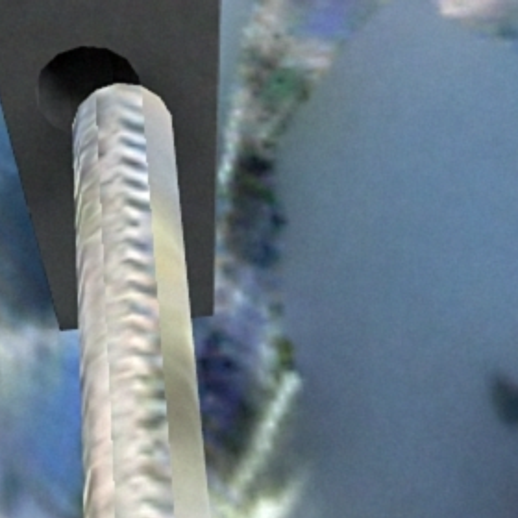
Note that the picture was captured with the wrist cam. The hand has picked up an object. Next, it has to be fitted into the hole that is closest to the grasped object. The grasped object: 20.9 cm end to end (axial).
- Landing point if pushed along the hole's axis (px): [120, 98]
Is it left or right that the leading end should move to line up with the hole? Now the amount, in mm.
Left, 5.8 mm
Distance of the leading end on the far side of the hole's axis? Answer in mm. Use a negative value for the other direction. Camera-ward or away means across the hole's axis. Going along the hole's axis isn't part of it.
+1.6
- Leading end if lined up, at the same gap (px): [89, 125]
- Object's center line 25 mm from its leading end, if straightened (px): [129, 244]
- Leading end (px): [122, 129]
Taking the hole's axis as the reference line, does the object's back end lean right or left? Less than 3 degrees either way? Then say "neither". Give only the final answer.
neither
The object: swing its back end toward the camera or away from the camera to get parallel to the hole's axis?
Away
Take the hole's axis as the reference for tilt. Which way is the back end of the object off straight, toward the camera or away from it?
Toward the camera, by 6.5°.
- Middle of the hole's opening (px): [88, 93]
